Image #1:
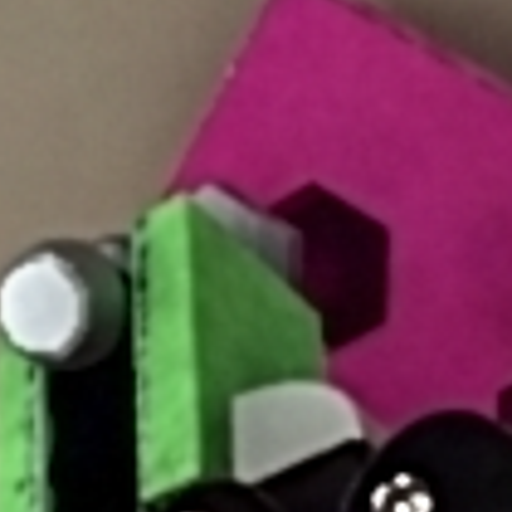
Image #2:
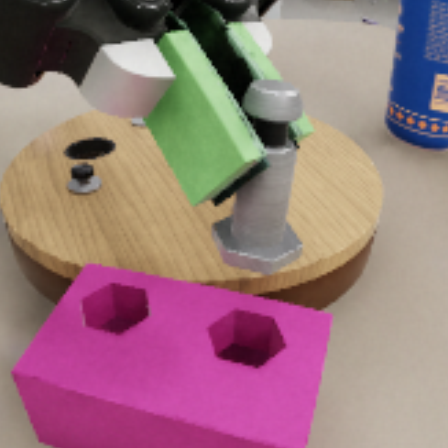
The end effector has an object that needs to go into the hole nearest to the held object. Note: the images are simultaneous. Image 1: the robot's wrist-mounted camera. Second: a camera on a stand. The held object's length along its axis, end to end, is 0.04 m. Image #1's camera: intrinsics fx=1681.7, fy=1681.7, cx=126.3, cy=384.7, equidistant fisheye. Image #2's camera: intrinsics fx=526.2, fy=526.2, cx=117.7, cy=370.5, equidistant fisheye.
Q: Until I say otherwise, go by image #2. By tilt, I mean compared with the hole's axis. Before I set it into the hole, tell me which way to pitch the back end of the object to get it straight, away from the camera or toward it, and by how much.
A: Toward the camera by 2°
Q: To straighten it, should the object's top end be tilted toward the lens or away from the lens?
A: Toward the lens, 2 degrees.
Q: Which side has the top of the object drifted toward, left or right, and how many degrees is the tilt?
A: Right, 3°
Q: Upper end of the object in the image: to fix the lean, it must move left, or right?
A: left
